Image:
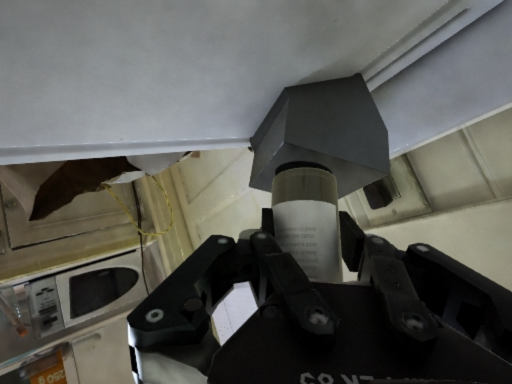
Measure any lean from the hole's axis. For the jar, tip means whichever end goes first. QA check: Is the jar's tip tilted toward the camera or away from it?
The tip is tilted 2° toward the camera.
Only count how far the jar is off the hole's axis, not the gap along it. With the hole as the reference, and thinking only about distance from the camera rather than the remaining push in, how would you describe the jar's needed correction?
Further from the camera
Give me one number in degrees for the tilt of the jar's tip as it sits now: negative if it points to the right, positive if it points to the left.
+5°
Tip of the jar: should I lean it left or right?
Right.
